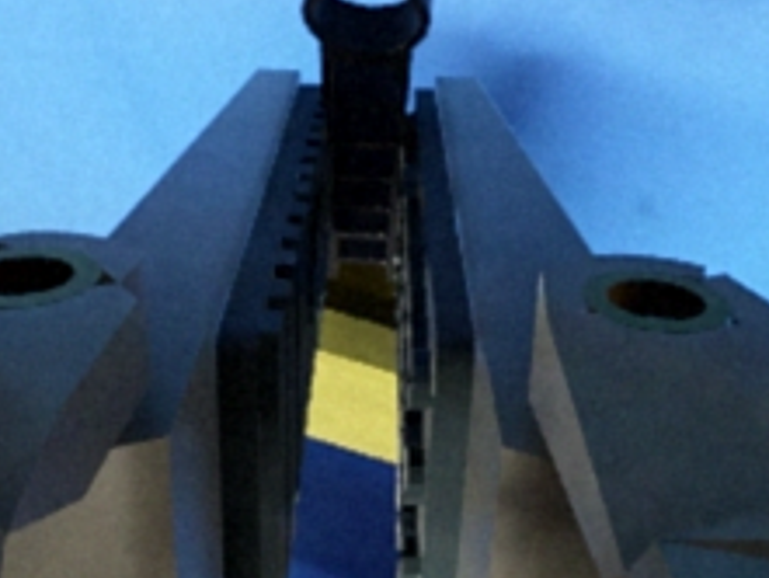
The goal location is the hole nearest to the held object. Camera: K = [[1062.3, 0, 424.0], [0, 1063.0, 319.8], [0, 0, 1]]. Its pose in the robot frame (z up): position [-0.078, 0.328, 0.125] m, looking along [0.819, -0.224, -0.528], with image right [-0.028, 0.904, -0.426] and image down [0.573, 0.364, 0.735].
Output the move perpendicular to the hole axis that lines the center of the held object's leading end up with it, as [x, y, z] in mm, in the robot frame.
[0.1, -0.1, 0.6]
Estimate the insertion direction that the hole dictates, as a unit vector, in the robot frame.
[0.97, -0.14, -0.21]
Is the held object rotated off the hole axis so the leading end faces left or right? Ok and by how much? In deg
0°
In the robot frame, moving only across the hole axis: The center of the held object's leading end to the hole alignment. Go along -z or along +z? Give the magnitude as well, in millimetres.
+z, 0.6 mm
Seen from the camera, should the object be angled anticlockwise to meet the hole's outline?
No
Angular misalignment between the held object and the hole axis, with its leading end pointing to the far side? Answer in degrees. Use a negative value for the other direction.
-2
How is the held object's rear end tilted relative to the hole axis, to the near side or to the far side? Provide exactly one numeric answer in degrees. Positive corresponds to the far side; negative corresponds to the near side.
2
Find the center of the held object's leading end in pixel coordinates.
(363, 260)
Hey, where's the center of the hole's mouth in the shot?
(360, 276)
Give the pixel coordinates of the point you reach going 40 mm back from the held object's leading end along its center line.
(367, 42)
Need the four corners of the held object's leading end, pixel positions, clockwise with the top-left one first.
(332, 239), (396, 244), (393, 281), (328, 277)
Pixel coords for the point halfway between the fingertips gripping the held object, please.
(364, 186)
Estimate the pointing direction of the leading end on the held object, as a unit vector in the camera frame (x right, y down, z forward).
[-0.06, 0.38, 0.92]
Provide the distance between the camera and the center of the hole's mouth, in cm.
12.6 cm
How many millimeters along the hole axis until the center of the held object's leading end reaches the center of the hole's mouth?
3.6 mm
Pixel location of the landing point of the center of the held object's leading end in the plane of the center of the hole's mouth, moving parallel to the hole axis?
(362, 272)
